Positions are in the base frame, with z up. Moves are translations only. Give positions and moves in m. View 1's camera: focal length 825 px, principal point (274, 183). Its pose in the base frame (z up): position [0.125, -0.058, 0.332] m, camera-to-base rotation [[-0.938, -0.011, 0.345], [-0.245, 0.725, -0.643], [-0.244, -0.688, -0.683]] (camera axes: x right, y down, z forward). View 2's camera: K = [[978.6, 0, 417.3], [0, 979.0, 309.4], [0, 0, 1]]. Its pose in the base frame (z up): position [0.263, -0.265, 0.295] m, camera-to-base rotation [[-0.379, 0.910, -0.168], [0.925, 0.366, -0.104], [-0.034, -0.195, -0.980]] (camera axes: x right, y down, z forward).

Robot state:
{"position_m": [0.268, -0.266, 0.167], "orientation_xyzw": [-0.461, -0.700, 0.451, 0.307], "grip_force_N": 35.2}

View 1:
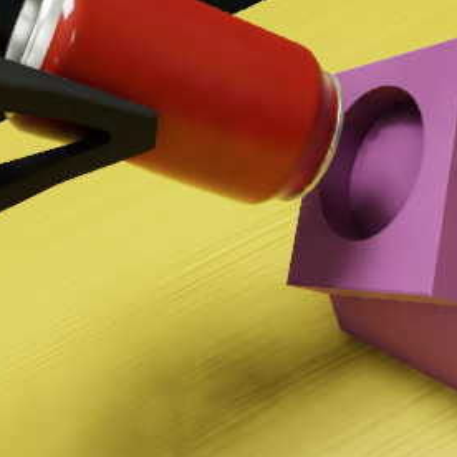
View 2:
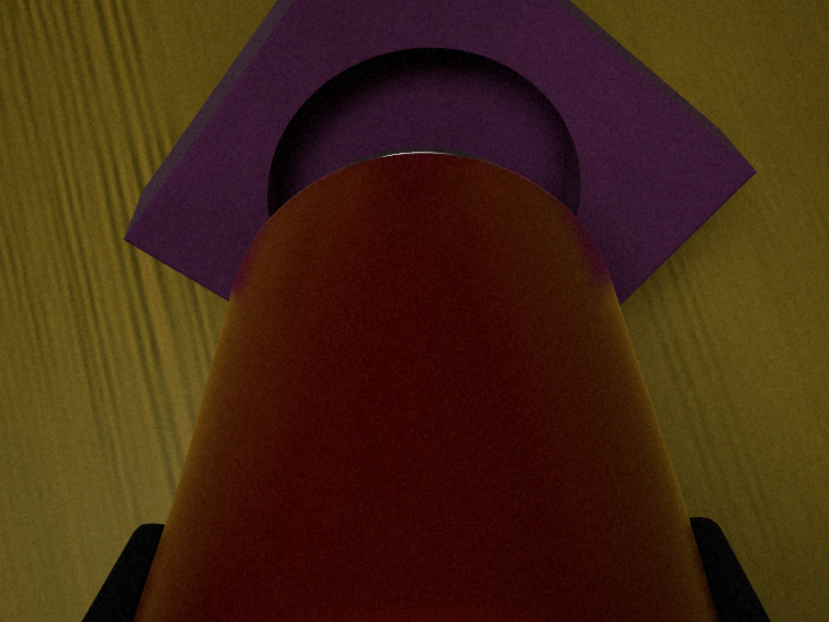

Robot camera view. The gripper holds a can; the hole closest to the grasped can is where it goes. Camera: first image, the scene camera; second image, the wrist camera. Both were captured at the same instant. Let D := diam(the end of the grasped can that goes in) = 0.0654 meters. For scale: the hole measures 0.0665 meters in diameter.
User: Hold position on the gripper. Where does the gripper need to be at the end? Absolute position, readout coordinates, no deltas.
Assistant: [0.268, -0.266, 0.167]
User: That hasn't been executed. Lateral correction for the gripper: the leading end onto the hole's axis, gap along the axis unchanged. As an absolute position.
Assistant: [0.266, -0.263, 0.167]
